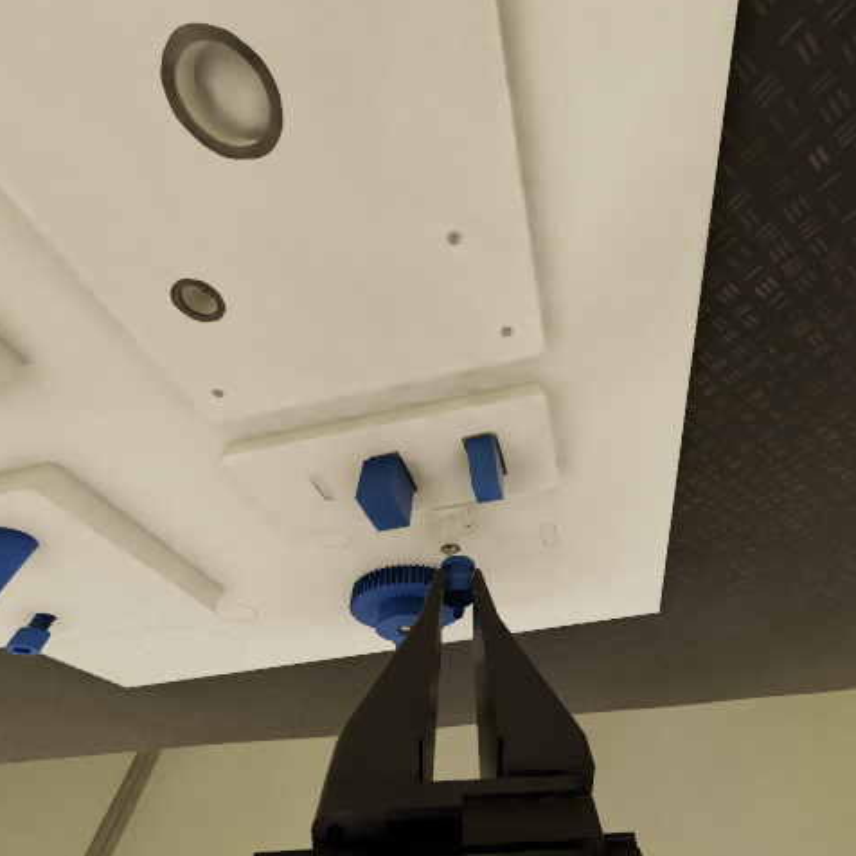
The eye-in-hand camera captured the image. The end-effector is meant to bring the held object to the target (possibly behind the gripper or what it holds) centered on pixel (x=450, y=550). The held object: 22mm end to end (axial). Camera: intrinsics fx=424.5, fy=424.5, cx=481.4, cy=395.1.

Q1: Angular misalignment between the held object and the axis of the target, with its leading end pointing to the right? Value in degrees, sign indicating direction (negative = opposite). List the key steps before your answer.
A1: Leading end at x=458, y=565
20 mm back along its center line: x=457, y=611
If it were straight, that would be at x=458, y=614
The difference has a component of 0.8 px to the left
At about 2.62 px/mm, that's 0.8 / 2.62 = 0.3 mm
Its rear end leans asin(0.3 / 20) = 1° that way, so its leading end points to the right
=> 1

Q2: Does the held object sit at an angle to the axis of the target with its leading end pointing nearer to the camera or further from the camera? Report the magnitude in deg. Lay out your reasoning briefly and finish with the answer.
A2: Leading end at x=458, y=565
20 mm back along its center line: x=457, y=611
If it were straight, that would be at x=458, y=614
The difference has a component of 2.8 px nearer to the camera
At about 1.14 px/mm, that's 2.8 / 1.14 = 2.5 mm
Its rear end leans asin(2.5 / 20) = 7° that way, so its leading end points further from the camera
=> further, 7°

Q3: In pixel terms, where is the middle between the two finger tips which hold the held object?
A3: x=459, y=581

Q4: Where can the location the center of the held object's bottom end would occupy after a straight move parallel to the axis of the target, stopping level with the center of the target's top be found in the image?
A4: x=457, y=553
